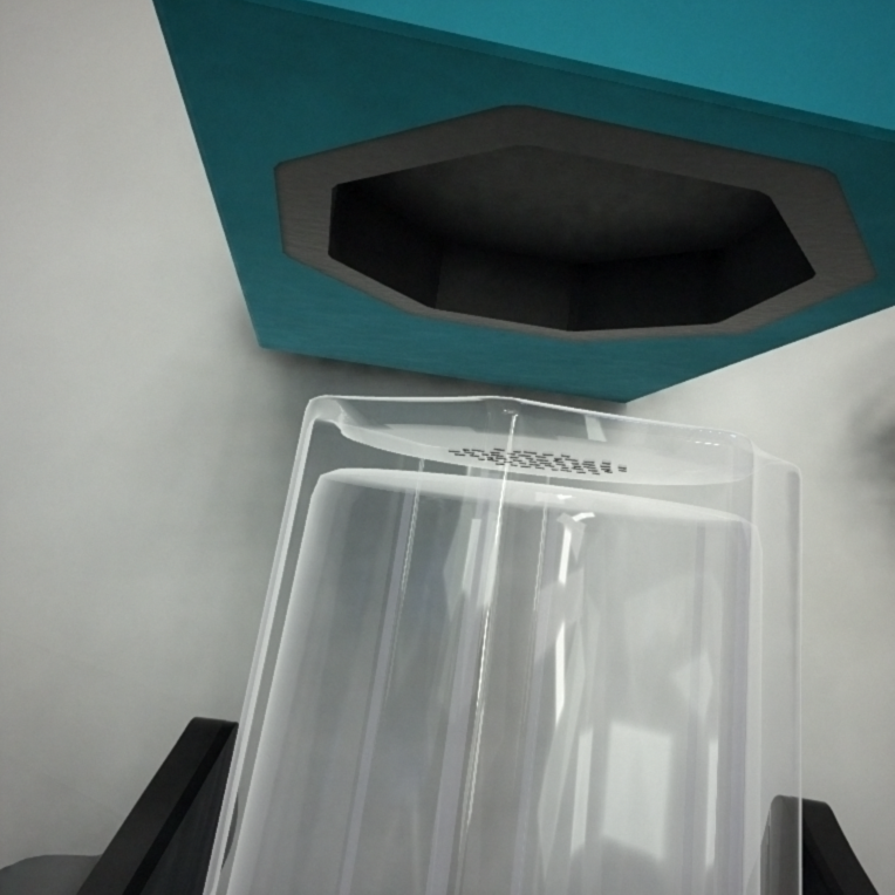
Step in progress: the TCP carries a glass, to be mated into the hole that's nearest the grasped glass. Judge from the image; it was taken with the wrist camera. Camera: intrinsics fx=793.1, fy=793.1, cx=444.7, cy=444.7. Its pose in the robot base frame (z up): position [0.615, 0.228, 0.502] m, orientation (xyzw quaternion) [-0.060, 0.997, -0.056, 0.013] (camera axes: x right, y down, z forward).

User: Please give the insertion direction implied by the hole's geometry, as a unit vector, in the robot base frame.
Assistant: [0.00, -1.00, 0.00]

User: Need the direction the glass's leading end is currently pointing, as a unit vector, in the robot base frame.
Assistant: [0.00, -1.00, 0.01]

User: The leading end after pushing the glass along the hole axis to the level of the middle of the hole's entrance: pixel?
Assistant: (559, 248)

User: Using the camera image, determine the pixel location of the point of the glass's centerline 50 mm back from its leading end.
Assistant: (498, 802)

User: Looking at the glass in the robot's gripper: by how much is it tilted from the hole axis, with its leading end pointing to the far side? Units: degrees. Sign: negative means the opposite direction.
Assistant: -1

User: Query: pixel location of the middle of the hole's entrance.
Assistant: (555, 265)

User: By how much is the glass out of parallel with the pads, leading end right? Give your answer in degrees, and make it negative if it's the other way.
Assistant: 0

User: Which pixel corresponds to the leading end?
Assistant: (538, 440)

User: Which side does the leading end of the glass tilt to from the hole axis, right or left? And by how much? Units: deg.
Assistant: 0 deg

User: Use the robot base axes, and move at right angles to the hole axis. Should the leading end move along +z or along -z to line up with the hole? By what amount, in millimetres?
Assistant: -z, 7.2 mm

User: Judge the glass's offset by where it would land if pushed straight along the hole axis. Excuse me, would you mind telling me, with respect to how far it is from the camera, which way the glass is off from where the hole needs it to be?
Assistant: Too near the camera
